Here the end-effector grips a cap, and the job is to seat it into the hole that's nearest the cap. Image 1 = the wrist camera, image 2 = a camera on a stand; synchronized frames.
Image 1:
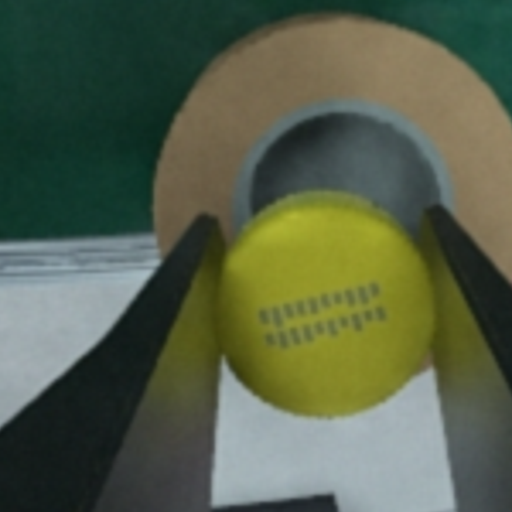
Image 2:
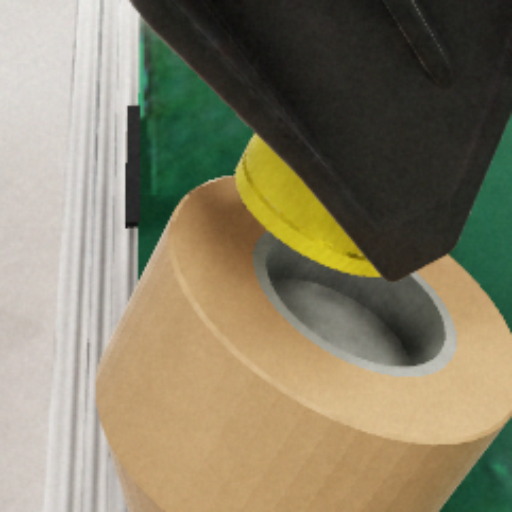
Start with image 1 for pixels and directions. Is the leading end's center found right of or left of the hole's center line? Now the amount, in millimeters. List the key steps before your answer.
Leading end at x=323, y=287, hole at x=344, y=210
Gap along the axis ≈ 11.1 mm
Pushed straight in, it lands at x=322, y=274
Its miss has a component of 21.7 px left
Scale that way ≈ 5.82 px/mm
Offset = 21.7 / 5.82 = 3.7 mm
So: Left, 3.7 mm
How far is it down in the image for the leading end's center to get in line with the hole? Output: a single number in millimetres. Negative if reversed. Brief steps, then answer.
Leading end at x=323, y=287, hole at x=344, y=210
Gap along the axis ≈ 11.1 mm
Pushed straight in, it lands at x=322, y=274
Its miss has a component of 63.9 px down in the image
Scale that way ≈ 5.69 px/mm
Offset = 63.9 / 5.69 = 11.2 mm
So: -11.2
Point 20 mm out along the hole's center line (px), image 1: x=350, y=225
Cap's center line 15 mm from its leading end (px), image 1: x=324, y=309
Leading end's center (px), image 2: x=325, y=213
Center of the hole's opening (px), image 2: x=358, y=295
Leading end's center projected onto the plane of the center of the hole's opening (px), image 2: x=296, y=262
